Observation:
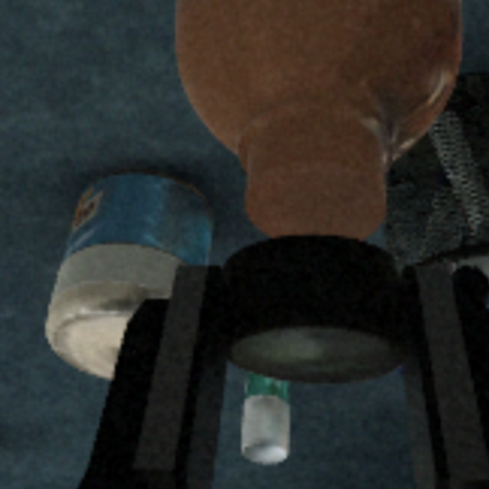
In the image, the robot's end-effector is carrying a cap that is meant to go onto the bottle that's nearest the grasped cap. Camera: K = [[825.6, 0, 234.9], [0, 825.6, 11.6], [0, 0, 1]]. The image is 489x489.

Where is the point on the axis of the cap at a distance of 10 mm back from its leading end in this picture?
(311, 329)
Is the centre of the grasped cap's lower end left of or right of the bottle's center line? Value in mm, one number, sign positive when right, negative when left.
-0.6
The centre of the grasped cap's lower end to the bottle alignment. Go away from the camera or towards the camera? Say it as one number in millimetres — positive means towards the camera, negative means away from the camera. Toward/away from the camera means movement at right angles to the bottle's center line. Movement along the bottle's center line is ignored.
-2.9
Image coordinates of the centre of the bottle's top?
(315, 208)
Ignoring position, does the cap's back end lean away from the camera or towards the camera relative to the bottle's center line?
away
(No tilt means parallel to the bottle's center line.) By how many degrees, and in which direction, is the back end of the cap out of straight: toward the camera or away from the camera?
9°, away from the camera
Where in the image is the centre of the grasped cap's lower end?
(312, 269)
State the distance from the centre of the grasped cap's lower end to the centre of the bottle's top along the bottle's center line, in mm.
14.6 mm
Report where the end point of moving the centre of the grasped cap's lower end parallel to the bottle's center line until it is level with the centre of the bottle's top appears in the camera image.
(312, 198)
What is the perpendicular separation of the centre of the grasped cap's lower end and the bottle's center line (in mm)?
2.9 mm
